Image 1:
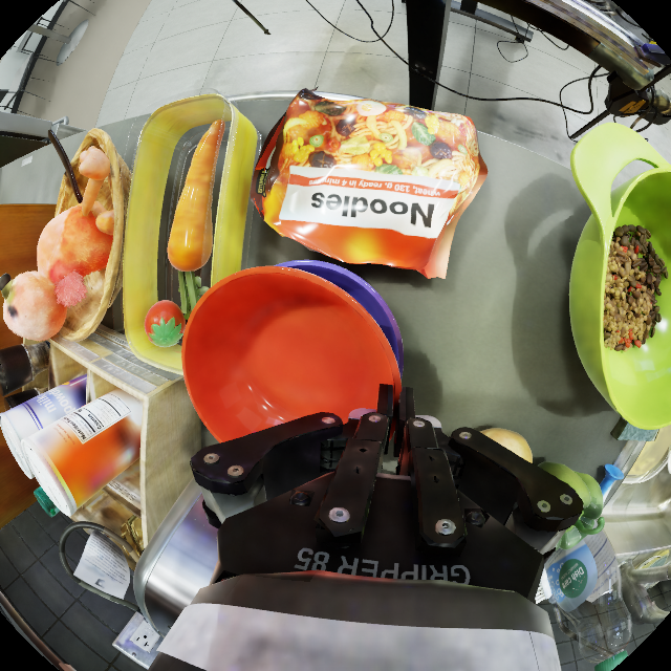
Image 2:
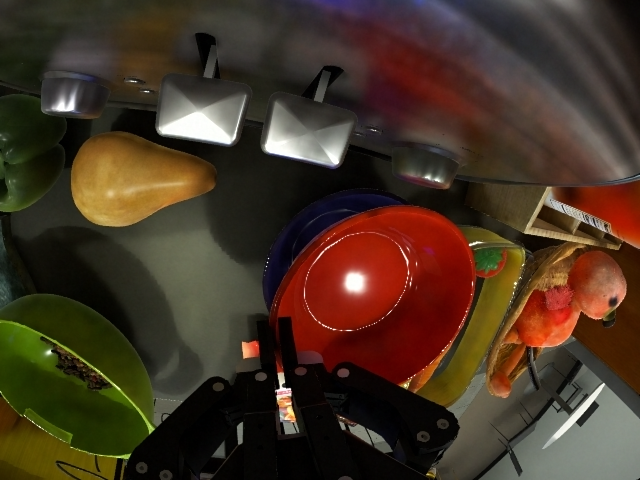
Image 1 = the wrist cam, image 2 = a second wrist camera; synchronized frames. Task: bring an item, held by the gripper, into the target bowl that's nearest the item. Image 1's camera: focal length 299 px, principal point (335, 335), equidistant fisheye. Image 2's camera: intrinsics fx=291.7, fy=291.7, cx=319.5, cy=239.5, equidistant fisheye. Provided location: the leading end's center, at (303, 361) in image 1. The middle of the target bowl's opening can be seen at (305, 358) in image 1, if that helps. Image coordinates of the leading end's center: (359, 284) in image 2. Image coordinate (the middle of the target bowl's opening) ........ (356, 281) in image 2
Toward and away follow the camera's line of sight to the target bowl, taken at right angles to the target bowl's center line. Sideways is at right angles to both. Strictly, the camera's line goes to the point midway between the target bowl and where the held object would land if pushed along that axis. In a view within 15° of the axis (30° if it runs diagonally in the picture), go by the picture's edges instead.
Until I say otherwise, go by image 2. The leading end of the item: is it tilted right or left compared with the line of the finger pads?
Left
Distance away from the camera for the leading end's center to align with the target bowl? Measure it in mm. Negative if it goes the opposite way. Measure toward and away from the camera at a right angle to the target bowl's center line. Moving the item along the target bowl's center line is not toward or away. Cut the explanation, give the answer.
0.5
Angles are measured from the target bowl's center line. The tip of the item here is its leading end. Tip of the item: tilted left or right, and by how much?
Left by 2.3°
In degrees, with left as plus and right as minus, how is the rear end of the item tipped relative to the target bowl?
-2.3°
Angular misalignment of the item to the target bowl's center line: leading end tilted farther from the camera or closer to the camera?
Farther
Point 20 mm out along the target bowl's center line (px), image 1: (296, 368)
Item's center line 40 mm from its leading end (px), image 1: (280, 386)
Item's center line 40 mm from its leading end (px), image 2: (381, 313)
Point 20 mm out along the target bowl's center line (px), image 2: (366, 295)
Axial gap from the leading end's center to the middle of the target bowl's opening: 6.0 mm
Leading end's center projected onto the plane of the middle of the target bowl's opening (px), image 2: (356, 280)
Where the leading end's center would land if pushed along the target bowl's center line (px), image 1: (305, 359)
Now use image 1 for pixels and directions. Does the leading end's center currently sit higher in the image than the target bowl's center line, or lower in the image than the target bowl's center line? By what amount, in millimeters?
Lower, 0.4 mm
